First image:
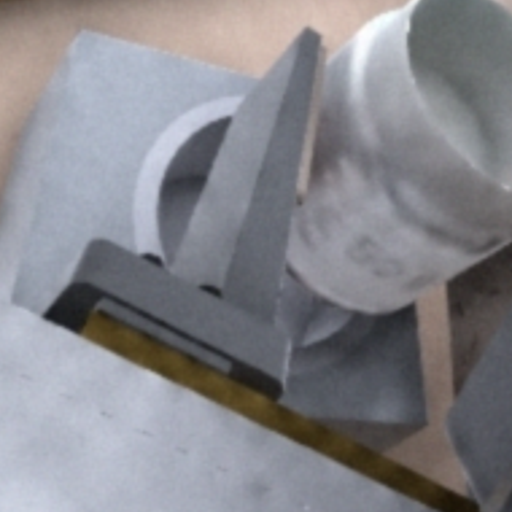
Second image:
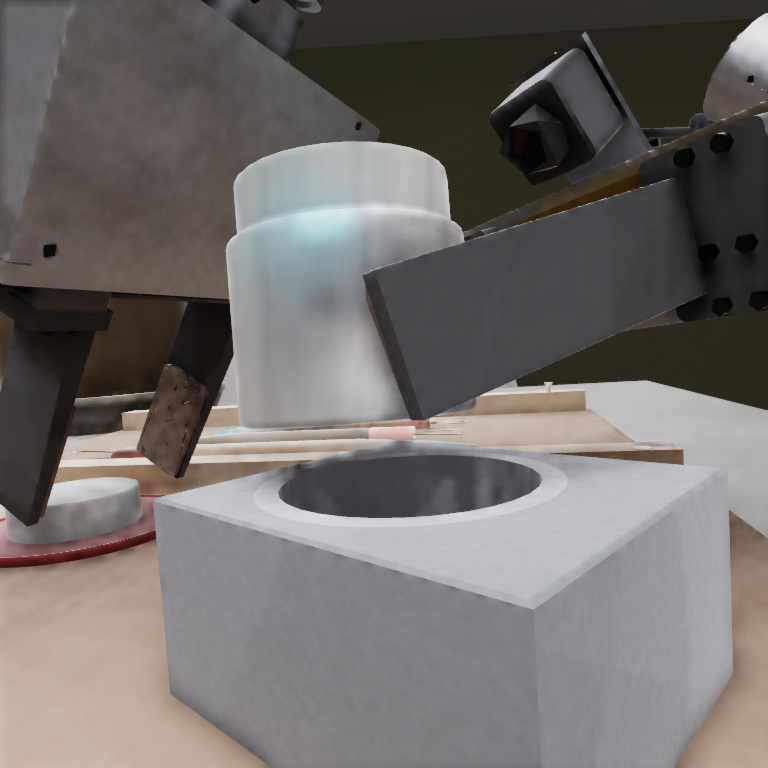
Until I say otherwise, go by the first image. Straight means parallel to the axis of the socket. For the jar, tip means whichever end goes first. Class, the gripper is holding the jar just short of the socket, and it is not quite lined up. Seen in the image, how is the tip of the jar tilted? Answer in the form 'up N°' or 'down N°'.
up 4°
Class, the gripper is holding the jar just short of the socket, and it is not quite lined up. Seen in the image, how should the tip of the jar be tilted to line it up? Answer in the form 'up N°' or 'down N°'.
down 4°
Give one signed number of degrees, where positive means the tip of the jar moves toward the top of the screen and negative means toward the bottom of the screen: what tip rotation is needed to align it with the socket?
-4
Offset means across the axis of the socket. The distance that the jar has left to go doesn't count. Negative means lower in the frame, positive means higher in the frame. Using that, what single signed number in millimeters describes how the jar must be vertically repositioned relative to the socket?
+7.7 mm
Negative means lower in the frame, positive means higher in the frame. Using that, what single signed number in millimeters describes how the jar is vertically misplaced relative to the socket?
-7.7 mm
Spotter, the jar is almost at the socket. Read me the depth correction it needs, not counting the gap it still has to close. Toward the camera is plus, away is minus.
+9.0 mm
